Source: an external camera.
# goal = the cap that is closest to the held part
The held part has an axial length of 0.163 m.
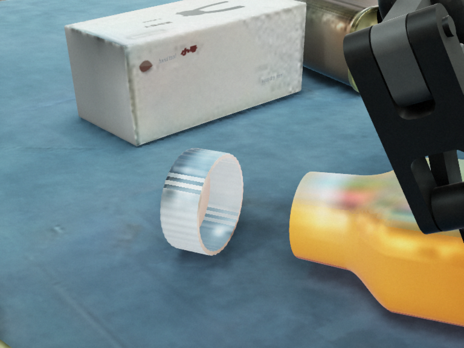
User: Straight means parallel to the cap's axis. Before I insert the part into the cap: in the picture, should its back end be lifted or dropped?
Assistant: Dropped

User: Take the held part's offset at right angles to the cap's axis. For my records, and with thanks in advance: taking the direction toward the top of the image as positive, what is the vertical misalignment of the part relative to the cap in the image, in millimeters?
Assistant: +2.2 mm

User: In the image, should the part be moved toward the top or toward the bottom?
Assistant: Bottom

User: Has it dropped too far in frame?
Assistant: No

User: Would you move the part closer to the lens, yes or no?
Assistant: Yes

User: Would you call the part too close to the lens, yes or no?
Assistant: No

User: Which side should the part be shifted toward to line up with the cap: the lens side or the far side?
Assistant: the lens side
